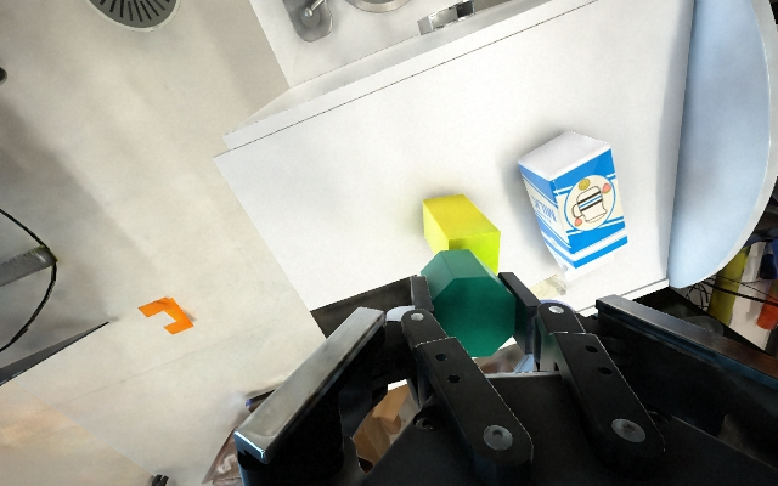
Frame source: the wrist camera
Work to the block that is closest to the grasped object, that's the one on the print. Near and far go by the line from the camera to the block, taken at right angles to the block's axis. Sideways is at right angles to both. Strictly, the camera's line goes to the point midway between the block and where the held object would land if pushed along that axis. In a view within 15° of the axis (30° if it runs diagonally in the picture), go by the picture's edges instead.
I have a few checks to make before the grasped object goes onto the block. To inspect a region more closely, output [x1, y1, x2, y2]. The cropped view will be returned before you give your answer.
[380, 210, 540, 370]
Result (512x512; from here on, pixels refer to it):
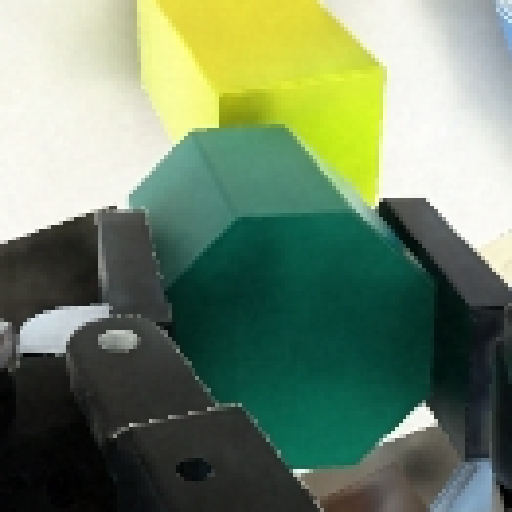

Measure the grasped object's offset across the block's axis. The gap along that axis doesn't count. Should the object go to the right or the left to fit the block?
It should go to the right.

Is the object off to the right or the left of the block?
It's off to the left.

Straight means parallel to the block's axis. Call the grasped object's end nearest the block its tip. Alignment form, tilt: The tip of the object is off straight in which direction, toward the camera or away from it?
The tip is off straight by 15.3° away from the camera.
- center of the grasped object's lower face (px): (240, 233)
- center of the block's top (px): (301, 153)
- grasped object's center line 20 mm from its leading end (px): (266, 284)
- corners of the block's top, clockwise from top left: (217, 94), (389, 66), (379, 208), (219, 235)
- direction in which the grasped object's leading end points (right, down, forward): [-0.01, -0.27, 0.96]
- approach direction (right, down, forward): [-0.15, -0.48, 0.87]
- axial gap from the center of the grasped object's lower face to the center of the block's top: 10.9 mm
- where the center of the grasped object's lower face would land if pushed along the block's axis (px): (220, 197)
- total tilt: 15.3°
